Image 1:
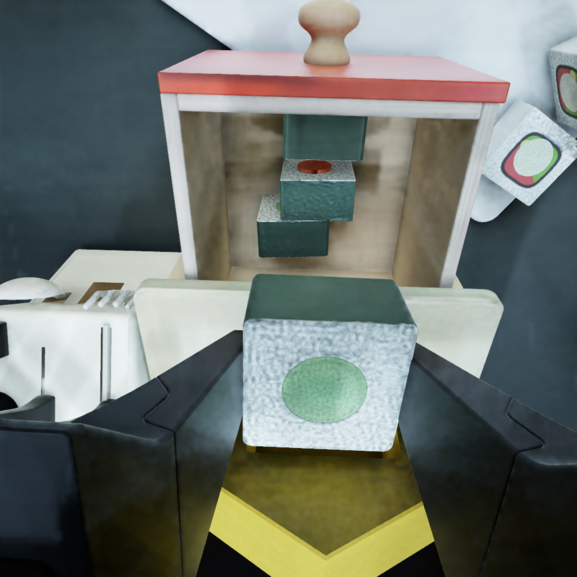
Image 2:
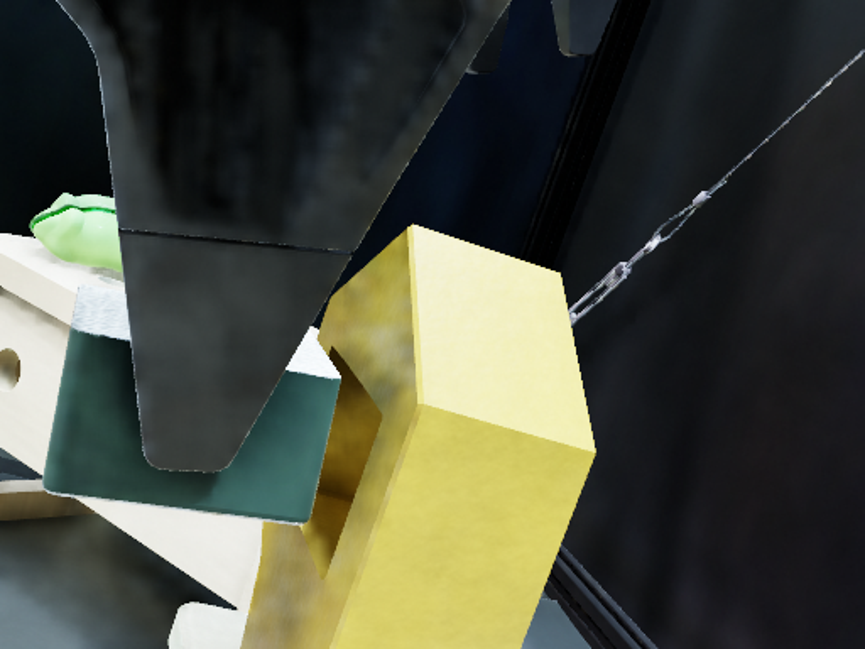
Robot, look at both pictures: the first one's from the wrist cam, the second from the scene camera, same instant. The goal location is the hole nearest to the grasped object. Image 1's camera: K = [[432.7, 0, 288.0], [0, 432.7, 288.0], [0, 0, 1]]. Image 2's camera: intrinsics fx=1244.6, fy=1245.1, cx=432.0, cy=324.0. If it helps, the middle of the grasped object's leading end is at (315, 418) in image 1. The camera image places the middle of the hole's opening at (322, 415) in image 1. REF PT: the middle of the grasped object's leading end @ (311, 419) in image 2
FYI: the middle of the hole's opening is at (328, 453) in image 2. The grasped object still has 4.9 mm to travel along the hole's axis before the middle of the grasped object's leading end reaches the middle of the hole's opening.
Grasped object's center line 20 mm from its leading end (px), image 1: (321, 356)
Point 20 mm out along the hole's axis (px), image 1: (326, 363)
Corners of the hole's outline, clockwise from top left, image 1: (256, 379), (387, 384), (402, 460), (245, 452)
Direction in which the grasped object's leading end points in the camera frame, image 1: [-0.04, 0.89, 0.45]
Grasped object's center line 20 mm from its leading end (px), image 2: (179, 398)
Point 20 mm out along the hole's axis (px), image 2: (204, 420)
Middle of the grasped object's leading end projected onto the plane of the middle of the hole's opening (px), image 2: (341, 427)
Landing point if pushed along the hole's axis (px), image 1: (314, 430)
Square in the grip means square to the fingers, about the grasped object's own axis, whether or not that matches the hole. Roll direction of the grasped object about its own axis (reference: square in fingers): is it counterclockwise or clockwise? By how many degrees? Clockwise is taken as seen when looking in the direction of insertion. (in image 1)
1° counterclockwise
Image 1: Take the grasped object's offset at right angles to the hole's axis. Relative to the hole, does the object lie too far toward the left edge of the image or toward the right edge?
It lies too far toward the left edge.
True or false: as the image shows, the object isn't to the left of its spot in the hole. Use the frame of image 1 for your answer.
False
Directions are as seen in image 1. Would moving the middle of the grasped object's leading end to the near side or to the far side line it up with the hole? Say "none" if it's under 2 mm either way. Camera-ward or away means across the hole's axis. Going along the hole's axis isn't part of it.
Far side
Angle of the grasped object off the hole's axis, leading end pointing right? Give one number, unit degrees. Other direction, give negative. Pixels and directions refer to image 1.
-1
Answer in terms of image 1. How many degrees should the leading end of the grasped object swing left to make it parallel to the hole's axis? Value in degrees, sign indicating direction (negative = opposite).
-1
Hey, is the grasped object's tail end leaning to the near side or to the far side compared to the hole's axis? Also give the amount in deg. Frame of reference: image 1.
7° to the far side
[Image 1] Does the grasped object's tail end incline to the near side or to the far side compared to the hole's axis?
Far side
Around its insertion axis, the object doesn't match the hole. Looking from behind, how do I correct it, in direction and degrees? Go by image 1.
Clockwise by 2°
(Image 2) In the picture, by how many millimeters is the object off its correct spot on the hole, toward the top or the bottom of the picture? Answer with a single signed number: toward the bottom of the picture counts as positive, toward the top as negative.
-4 mm
